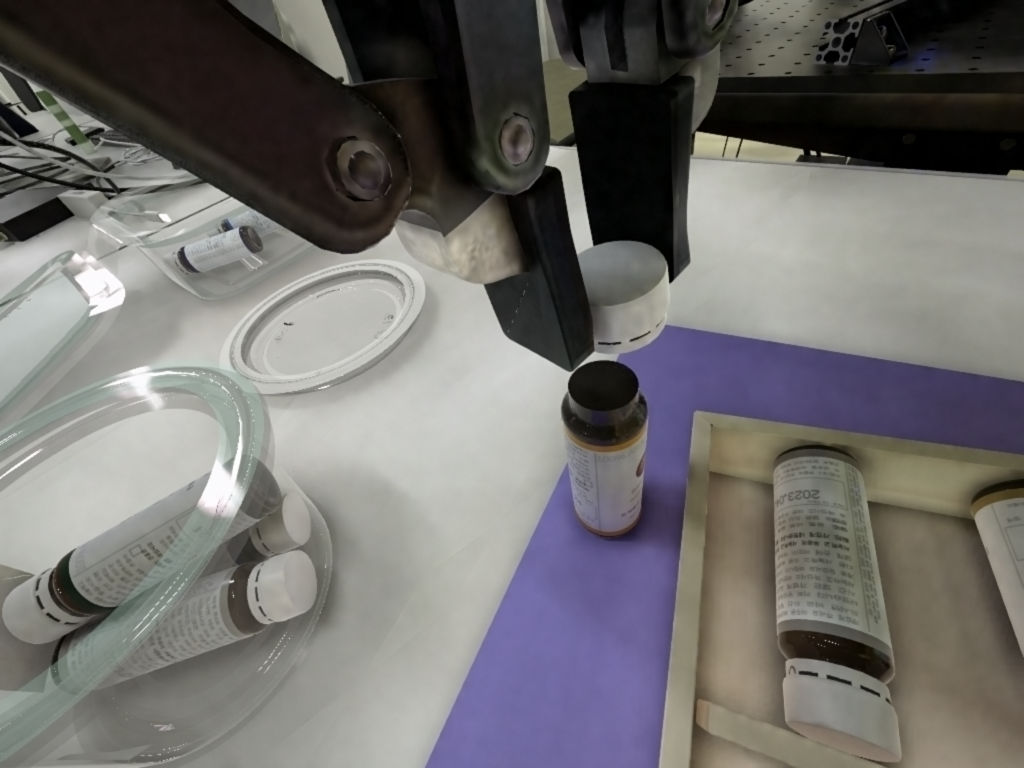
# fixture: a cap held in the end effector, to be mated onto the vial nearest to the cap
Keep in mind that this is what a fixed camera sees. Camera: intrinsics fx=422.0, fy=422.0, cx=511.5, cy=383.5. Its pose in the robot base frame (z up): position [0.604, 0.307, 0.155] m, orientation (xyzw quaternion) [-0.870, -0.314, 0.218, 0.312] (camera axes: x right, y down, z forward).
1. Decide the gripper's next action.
Swing the cap's upper end 5° to the right and 4° away from the viewer, pivoting on its leading end. Move the cap 4 mm to the left and 1 mm away from the viewer. Then guide it straight on.
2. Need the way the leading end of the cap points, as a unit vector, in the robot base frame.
[0.03, 0.10, -0.99]
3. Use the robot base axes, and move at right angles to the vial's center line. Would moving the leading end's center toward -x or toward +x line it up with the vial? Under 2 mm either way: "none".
-x
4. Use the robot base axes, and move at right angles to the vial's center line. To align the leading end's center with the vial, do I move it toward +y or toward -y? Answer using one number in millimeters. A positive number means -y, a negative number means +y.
1
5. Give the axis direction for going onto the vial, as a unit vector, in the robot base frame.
[0.00, 0.00, -1.00]
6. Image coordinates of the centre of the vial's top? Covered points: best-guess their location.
x=602, y=384
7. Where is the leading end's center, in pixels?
x=617, y=320
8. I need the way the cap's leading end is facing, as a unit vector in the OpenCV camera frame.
[0.28, 0.63, 0.73]
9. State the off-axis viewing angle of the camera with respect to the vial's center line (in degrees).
43°
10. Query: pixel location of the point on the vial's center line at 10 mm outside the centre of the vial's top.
x=601, y=356
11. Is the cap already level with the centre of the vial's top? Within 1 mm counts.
no
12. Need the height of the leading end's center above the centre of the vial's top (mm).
22 mm
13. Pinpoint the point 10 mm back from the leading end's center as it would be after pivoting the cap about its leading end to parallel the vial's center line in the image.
x=616, y=282
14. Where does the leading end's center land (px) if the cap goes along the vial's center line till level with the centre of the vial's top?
x=617, y=386
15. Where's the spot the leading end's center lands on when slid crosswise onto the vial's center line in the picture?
x=599, y=318
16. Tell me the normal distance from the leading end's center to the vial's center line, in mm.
4 mm
